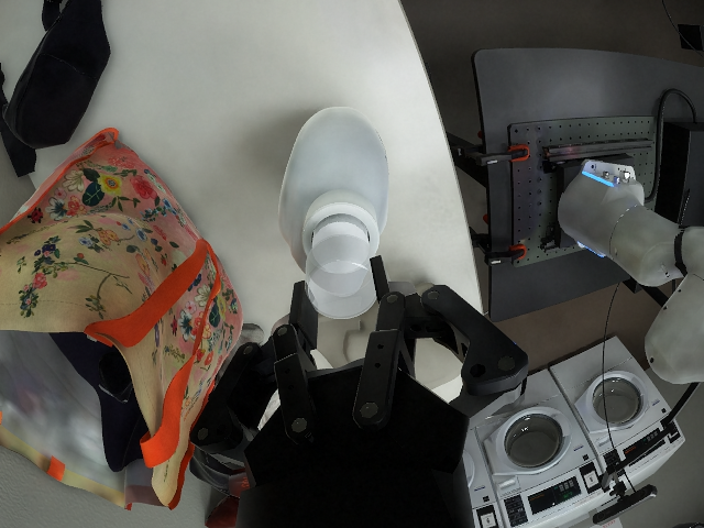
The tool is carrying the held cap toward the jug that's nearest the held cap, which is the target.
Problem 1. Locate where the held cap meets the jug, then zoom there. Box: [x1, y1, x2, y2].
[270, 170, 410, 310]
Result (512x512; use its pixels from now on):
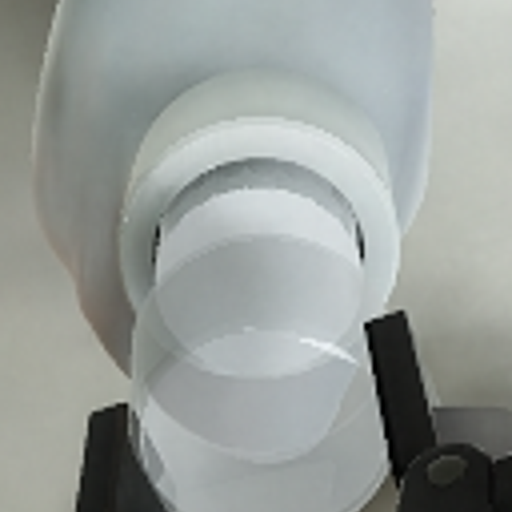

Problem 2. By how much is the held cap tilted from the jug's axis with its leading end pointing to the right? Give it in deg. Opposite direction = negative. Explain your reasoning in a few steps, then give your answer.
Leading end at (261, 349)
20 mm back along its center line: (265, 420)
If it were straight, that would be at (264, 415)
The difference has a component of 0.5 px to the right
At about 6.28 px/mm, that's 0.5 / 6.28 = 0.1 mm
Its tail end leans asin(0.1 / 20) = 0° that way
Answer: 0

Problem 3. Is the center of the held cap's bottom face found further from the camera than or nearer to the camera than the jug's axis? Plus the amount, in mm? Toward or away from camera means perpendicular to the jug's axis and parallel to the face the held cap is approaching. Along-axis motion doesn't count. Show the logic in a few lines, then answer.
Leading end at (261, 349), jug at (258, 285)
Gap along the axis ≈ 23.7 mm
Pushed straight on, it lands at (259, 285)
Its miss has a component of 0.3 px nearer to the camera
Scale that way ≈ 4.68 px/mm
Offset = 0.3 / 4.68 = 0.1 mm
Answer: 0.1 mm nearer

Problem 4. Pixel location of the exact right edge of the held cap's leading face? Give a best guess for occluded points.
(393, 344)

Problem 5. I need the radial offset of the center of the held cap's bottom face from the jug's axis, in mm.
0.1
